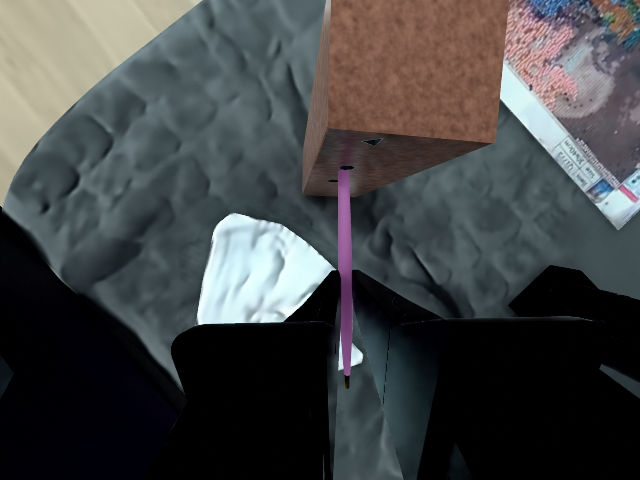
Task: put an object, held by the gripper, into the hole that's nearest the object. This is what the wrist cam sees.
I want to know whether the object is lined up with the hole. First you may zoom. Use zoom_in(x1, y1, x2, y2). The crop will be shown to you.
zoom_in(300, 130, 400, 230)
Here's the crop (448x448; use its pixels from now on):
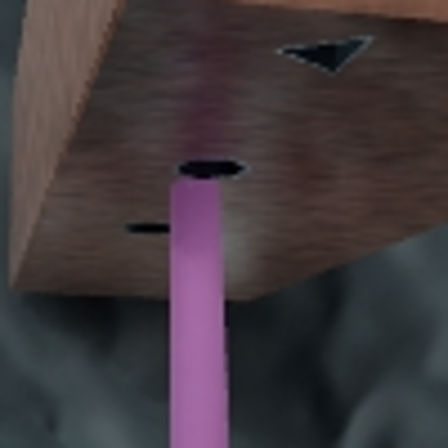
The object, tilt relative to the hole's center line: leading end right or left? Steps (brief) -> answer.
Leading end at (194, 182)
20 mm back along its center line: (197, 367)
If it were straight, that would be at (188, 367)
The difference has a component of 9.4 px right
At about 8.99 px/mm, that's 9.4 / 8.99 = 1.0 mm
Its rear end leans asin(1.0 / 20) = 3° that way, so its leading end points left
Answer: Left
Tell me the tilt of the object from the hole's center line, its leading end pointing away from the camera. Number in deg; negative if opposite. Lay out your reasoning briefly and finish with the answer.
If it were straight, the object would be seen about 76° from end-on
It's seen about 80° from end-on
Its rear end leans 80 - 76 = 4° farther from the camera, so its leading end points closer to the camera
Answer: -4
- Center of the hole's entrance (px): (210, 169)
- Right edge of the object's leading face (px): (219, 181)
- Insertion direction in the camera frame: [0.02, -1.00, -0.09]
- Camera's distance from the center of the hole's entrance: 10.2 cm
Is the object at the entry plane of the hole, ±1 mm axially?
Yes
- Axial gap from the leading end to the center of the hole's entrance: 0.8 mm
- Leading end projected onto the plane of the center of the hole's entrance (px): (194, 175)
